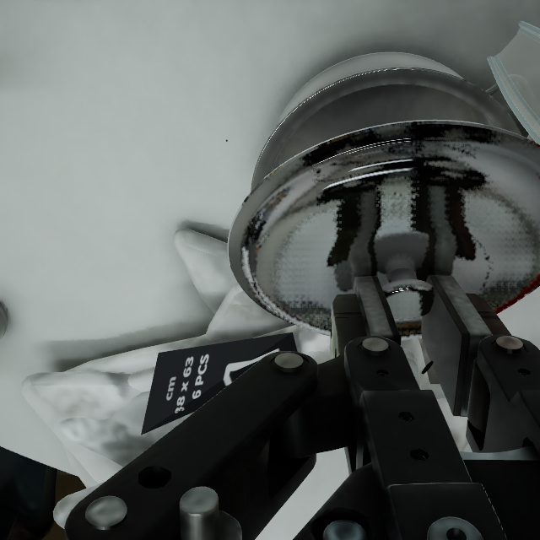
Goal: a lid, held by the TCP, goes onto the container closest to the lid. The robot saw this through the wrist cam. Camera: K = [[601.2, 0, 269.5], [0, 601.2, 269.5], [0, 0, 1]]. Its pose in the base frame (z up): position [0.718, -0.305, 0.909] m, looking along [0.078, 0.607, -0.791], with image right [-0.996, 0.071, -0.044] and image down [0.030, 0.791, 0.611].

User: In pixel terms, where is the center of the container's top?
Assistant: [387, 204]
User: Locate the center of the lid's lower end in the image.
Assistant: [397, 251]
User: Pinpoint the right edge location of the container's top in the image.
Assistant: [532, 171]
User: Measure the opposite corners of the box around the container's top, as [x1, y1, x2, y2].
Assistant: [252, 66, 531, 306]
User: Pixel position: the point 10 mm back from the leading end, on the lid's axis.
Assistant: [401, 280]
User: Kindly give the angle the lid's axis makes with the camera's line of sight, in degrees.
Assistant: 54
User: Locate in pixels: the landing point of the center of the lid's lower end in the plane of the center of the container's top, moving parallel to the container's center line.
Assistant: [380, 168]
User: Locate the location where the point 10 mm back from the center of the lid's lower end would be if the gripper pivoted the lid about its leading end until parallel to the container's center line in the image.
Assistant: [402, 273]
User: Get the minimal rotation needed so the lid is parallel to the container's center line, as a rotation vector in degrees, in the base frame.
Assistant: [17, 1, 0]
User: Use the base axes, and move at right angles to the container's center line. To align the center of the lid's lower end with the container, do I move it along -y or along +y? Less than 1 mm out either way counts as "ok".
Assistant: +y
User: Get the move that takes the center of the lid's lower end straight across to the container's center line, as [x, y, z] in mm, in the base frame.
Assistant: [-3.2, 14.8, 0.0]
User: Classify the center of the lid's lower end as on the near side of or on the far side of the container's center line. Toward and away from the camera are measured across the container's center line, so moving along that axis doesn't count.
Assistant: Near side
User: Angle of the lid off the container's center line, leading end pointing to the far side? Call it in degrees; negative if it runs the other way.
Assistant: -17
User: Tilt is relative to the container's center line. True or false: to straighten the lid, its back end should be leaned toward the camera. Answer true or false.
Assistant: true
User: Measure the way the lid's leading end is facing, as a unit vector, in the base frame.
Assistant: [0.02, -0.29, -0.96]
